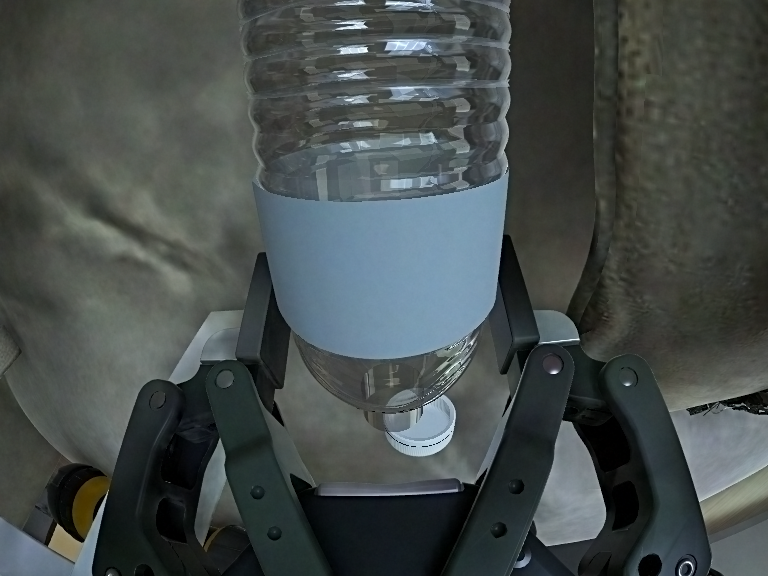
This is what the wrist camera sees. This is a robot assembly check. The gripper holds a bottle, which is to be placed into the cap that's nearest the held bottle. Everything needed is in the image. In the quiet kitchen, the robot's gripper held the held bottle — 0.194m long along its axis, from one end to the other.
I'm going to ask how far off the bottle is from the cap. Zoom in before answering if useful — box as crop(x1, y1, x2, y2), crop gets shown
crop(300, 260, 610, 570)
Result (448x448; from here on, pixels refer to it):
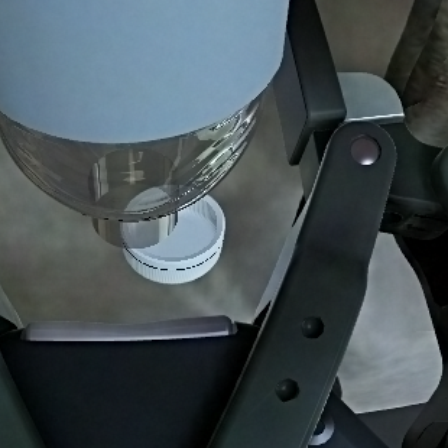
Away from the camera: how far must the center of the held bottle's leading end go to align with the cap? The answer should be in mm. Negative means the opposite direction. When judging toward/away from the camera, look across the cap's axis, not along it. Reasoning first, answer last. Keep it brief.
Leading end at (134,215), cap at (172,221)
Gap along the axis ≈ 1.2 mm
Pushed straight in, it lands at (134,218)
Its miss has a component of 3.9 px away from the camera
Scale that way ≈ 2.83 px/mm
Offset = 3.9 / 2.83 = 1.4 mm
Answer: -1.4
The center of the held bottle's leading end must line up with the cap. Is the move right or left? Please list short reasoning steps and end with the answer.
Leading end at (134,215), cap at (172,221)
Gap along the axis ≈ 1.2 mm
Pushed straight in, it lands at (134,218)
Its miss has a component of 37.7 px left
Scale that way ≈ 3.74 px/mm
Offset = 37.7 / 3.74 = 10.1 mm
Answer: Right
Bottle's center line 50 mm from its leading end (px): (126,60)
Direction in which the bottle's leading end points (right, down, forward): [0.05, 0.85, 0.53]
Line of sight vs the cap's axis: 40°
